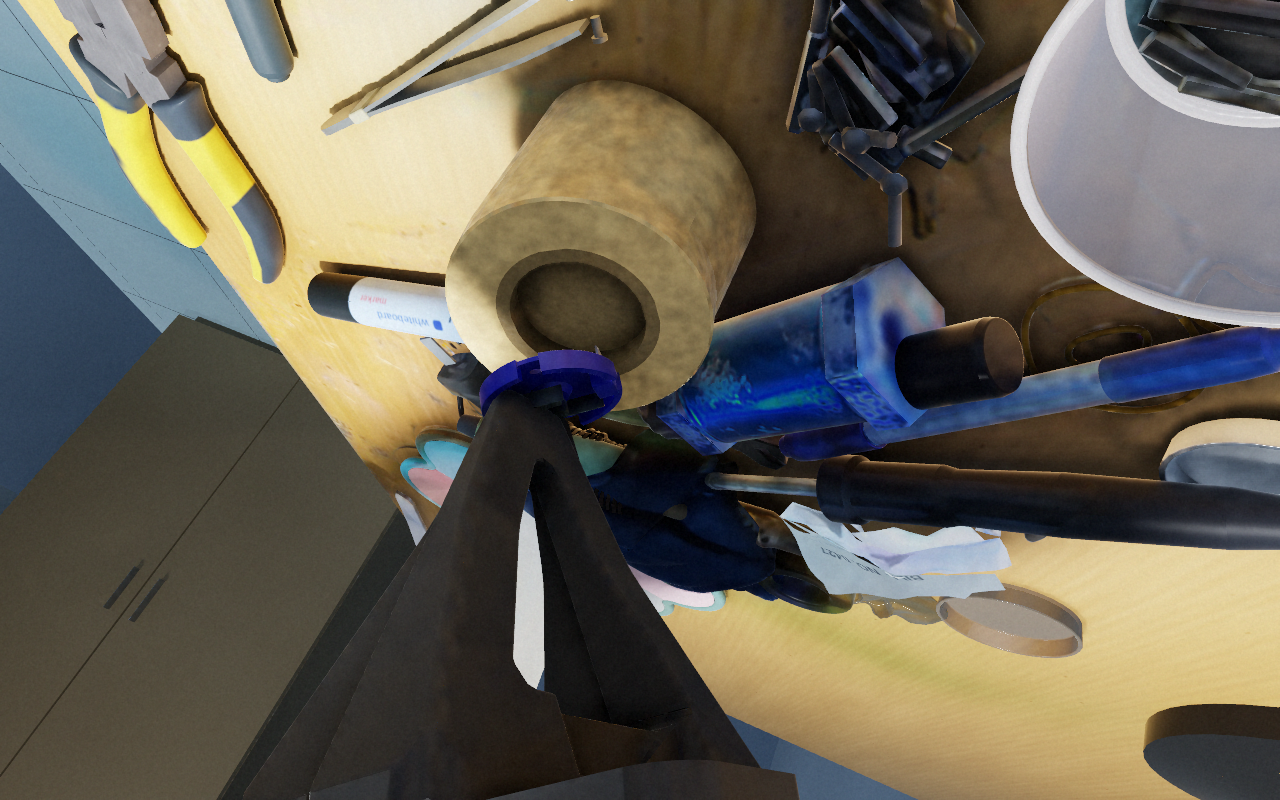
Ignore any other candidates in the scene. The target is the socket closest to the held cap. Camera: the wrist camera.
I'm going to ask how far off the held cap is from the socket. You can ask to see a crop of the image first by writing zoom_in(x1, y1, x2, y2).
zoom_in(420, 130, 700, 410)
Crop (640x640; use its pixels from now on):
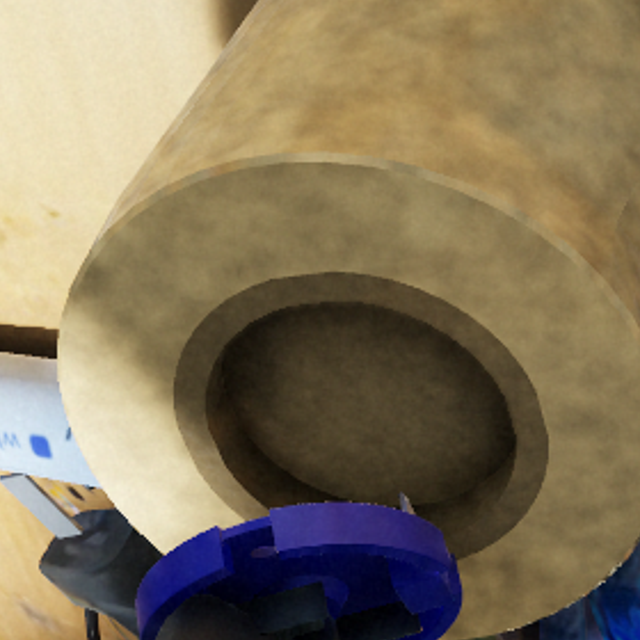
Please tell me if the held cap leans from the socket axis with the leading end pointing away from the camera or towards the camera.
Towards
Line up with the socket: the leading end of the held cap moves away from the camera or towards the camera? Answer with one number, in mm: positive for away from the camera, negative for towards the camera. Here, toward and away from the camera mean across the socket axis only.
1.6
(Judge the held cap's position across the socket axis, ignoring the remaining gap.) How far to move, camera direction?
1.6 mm away from the camera.
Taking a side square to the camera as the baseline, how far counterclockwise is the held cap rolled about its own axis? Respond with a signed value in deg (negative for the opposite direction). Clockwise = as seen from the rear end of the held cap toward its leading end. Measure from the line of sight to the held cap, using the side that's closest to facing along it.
14
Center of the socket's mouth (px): (360, 432)
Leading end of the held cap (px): (288, 536)
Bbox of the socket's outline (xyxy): [205, 300, 516, 548]
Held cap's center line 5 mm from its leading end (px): (297, 586)
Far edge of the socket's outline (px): (324, 538)
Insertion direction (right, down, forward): [0.14, -0.71, 0.69]
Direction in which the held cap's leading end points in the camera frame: [-0.21, -0.88, 0.43]
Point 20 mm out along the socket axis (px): (314, 579)
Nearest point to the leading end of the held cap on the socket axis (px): (320, 559)
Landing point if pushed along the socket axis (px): (330, 409)
